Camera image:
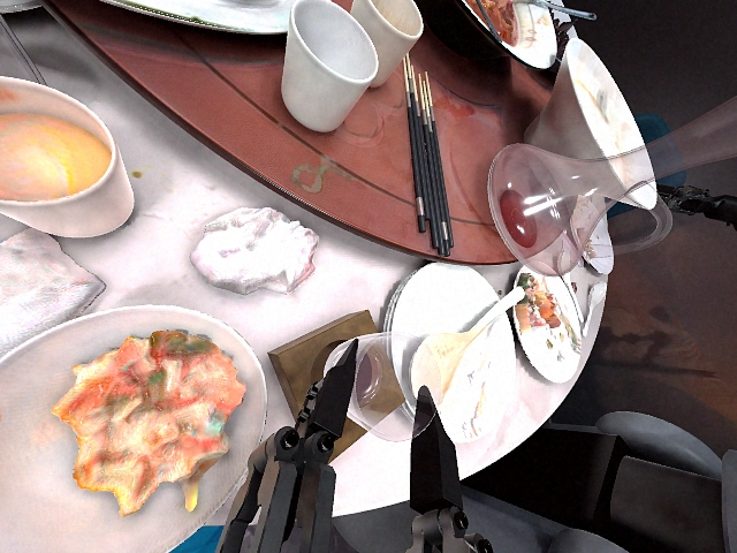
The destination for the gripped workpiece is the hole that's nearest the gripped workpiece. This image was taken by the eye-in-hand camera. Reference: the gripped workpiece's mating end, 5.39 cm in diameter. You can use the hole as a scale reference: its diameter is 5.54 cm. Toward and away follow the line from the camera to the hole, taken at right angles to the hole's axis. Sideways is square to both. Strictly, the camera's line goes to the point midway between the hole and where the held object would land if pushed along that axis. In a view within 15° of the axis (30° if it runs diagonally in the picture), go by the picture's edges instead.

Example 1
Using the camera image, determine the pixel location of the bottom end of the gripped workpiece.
[354, 373]
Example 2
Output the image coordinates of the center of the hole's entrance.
[343, 374]
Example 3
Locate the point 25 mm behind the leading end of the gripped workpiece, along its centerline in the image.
[367, 376]
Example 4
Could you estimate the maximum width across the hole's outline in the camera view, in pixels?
72
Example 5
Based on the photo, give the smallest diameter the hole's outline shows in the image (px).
61
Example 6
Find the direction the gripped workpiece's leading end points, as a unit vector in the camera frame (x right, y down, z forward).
[-0.40, 0.25, 0.88]
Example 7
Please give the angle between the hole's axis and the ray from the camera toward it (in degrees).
25
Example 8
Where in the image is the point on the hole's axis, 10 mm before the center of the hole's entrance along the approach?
[348, 375]
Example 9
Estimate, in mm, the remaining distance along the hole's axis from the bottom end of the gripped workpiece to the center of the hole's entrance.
20.0 mm
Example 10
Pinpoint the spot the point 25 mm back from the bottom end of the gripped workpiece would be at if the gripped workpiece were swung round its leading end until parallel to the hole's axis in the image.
[370, 376]
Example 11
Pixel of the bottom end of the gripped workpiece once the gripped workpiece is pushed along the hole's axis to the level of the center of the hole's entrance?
[343, 370]
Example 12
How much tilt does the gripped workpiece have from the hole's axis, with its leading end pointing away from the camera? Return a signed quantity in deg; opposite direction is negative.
6
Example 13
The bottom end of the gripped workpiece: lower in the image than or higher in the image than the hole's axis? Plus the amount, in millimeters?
2.7 mm higher
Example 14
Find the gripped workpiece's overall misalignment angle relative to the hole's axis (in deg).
6
